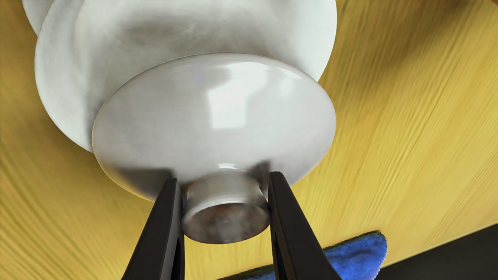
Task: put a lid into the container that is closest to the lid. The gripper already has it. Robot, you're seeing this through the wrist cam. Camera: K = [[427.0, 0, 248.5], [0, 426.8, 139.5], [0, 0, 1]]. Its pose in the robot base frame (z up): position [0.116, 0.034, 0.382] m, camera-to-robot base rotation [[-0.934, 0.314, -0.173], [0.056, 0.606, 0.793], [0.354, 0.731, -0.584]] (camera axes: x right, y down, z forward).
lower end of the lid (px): (218, 142)
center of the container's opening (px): (200, 72)
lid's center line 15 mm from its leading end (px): (222, 182)
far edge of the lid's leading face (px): (242, 198)
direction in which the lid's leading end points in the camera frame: [-0.13, -0.78, 0.61]
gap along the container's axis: 11.4 mm
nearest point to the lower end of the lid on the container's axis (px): (212, 98)
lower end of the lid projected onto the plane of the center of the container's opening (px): (207, 117)

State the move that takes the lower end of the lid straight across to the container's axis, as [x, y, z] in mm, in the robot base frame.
[-0.8, -20.1, 0.0]

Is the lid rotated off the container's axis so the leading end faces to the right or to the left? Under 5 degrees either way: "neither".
right

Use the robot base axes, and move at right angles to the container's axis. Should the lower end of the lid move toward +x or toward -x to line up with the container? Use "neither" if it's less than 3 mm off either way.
neither

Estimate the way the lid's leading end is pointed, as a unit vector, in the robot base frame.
[-0.23, 0.00, -0.97]

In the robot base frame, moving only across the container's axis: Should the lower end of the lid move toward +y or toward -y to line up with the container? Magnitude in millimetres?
20.1 mm -y

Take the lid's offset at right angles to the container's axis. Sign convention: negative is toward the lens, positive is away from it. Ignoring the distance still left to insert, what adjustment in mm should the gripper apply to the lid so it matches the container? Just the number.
-19.7

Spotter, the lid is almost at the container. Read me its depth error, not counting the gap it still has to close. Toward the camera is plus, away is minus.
-19.7 mm
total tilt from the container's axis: 13 degrees
